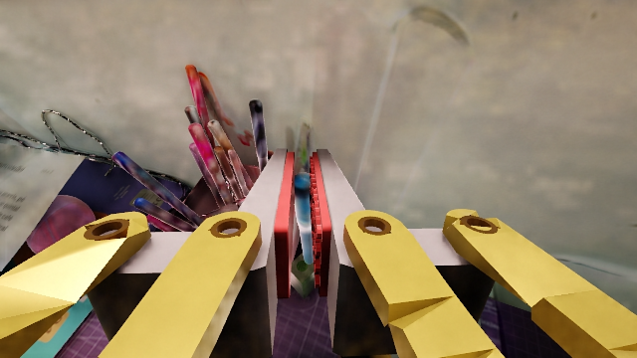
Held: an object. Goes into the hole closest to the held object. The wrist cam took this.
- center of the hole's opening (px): (302, 266)
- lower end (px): (309, 263)
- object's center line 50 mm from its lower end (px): (308, 243)
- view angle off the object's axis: 15 deg
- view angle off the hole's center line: 20 deg
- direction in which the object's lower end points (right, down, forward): [-0.01, 0.56, 0.83]
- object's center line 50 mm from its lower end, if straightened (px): (308, 237)
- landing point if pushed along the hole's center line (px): (309, 265)
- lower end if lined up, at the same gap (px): (301, 264)
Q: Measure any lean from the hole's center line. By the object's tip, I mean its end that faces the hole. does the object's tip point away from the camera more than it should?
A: yes
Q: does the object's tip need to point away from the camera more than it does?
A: no
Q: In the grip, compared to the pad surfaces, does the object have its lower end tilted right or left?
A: right
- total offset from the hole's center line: 6.6 mm
